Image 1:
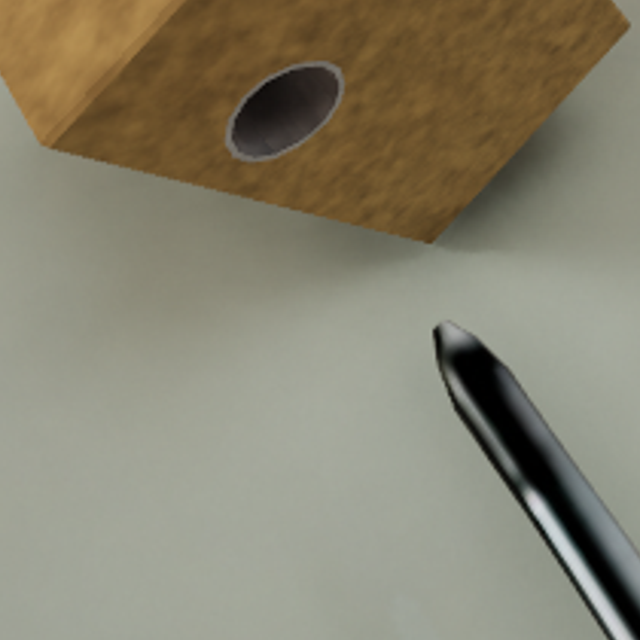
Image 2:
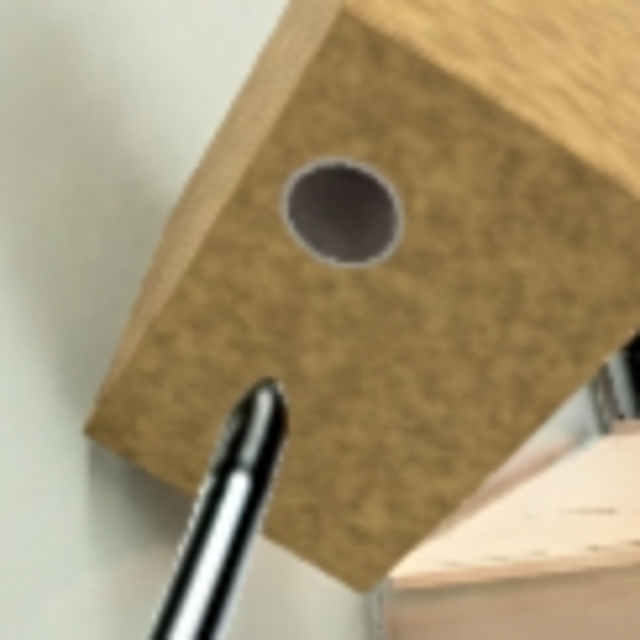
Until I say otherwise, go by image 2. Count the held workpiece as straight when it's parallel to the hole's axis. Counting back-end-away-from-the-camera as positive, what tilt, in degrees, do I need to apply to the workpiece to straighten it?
6 degrees

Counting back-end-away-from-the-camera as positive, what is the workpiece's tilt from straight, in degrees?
-6 degrees

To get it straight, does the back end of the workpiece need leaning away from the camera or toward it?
Away from the camera

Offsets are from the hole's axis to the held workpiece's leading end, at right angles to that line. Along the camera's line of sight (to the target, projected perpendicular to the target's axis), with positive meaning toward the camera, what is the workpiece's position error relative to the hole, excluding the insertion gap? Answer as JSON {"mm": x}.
{"mm": -2}

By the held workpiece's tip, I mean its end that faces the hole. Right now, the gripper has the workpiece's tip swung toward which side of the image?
Right

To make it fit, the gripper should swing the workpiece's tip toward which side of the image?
Left

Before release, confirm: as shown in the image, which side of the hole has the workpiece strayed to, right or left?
Left
